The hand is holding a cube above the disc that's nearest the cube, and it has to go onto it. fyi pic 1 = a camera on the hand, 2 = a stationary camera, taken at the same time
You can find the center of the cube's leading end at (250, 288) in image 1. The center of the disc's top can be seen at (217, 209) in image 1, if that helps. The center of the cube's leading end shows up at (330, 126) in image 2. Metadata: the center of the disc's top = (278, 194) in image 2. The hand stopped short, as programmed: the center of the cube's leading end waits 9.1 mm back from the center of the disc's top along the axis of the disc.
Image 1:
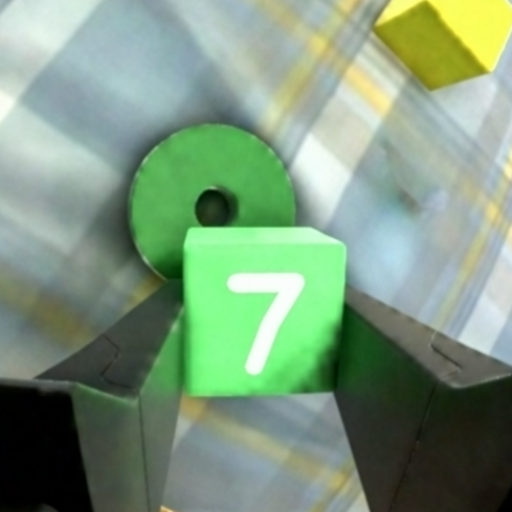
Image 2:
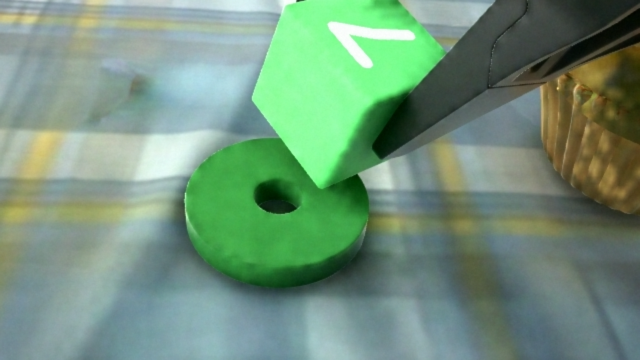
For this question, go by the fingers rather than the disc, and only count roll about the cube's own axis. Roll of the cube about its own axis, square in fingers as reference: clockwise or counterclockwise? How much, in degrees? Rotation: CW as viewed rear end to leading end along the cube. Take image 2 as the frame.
counterclockwise, 1°
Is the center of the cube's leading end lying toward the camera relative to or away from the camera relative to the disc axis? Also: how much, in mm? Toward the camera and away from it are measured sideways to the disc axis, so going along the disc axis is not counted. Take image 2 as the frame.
away, 16.8 mm
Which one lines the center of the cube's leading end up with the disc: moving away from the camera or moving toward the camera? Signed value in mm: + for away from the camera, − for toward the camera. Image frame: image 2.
-16.8
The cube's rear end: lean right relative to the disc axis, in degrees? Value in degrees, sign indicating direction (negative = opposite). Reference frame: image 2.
+14
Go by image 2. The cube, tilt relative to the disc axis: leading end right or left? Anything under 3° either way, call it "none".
left
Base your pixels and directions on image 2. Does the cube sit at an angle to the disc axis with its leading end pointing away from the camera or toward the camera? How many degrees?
away, 9°
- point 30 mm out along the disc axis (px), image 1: (262, 207)
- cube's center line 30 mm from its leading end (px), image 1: (265, 324)
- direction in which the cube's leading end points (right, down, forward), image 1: [0.00, -0.09, 1.00]
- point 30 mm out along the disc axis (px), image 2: (286, 91)
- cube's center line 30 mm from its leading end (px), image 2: (376, 37)
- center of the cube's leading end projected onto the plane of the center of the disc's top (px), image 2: (326, 154)
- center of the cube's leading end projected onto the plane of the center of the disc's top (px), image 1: (237, 284)
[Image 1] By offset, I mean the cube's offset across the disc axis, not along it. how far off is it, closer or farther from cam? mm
farther, 8.9 mm
